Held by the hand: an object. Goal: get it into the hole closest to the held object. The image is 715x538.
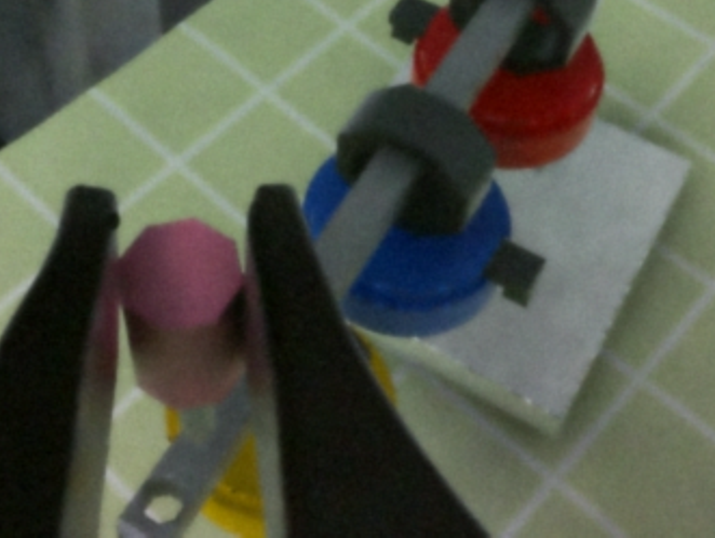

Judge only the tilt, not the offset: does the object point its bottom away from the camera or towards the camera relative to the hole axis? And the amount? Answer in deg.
0 degrees
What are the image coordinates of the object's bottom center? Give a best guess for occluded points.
[198, 437]
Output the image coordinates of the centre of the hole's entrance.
[162, 500]
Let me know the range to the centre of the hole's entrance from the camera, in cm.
22.6 cm
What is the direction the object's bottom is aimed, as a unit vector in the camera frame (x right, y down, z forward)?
[0.01, 0.66, 0.75]
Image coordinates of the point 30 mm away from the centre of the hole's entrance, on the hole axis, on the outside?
[149, 422]
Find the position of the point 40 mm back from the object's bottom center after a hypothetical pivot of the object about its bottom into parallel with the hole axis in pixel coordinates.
[186, 305]
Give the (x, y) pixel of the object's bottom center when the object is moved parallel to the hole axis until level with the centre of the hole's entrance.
[204, 499]
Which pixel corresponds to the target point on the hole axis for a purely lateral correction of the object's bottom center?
[152, 438]
